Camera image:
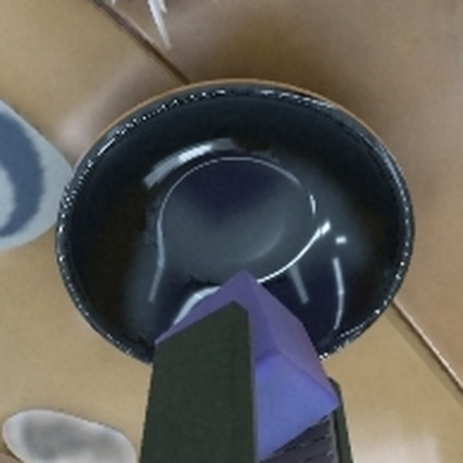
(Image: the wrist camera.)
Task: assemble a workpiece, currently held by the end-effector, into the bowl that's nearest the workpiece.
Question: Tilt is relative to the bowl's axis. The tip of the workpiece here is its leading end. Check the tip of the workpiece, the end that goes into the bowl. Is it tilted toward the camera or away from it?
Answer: Away from it
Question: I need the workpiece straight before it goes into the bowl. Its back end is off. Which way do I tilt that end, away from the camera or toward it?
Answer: Away from the camera.
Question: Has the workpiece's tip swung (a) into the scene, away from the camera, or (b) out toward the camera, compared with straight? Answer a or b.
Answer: a
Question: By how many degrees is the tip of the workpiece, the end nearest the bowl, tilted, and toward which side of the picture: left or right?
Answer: 10° to the left
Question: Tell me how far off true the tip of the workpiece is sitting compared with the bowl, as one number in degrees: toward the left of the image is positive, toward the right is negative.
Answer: 10°
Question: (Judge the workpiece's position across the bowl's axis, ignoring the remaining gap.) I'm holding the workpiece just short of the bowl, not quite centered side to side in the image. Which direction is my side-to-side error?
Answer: Leftward.
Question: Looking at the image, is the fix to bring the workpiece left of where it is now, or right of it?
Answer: The fix is to bring it right.
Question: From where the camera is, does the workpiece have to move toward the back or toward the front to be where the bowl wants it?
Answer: front
